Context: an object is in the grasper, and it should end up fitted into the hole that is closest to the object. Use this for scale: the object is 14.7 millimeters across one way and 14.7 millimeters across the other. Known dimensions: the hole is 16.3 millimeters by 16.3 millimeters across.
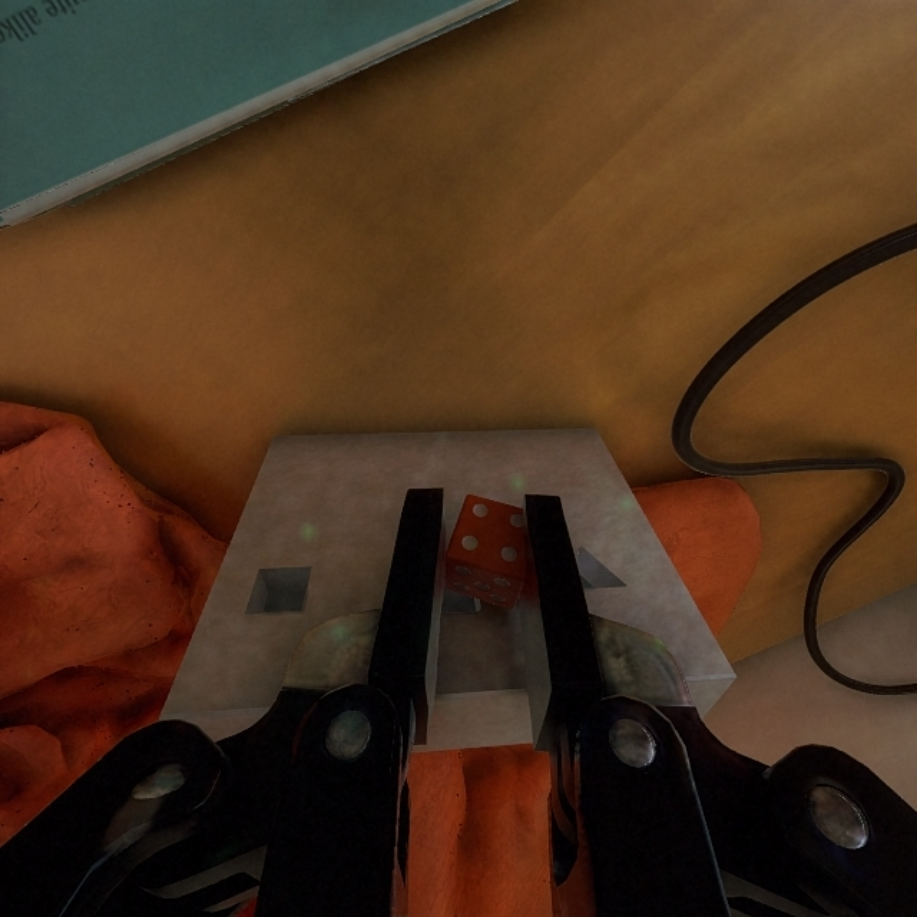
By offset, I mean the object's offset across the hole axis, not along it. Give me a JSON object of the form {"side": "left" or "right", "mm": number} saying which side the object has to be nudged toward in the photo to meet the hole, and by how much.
{"side": "left", "mm": 10}
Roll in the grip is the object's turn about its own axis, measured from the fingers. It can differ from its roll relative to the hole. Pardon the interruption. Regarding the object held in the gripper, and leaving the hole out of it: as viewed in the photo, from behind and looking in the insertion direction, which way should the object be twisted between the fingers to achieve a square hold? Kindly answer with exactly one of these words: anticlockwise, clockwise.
anticlockwise
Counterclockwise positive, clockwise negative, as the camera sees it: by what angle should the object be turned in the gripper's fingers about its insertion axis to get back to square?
15°
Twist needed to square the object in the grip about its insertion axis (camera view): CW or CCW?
CCW
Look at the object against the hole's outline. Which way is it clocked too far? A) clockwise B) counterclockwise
A
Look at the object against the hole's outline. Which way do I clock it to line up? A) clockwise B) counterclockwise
B
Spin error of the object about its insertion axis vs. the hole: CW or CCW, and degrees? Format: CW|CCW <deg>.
CW 21
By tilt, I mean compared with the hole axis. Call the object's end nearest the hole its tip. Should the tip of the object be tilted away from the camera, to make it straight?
No
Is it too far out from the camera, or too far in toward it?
Too far in toward the camera, 1 mm.
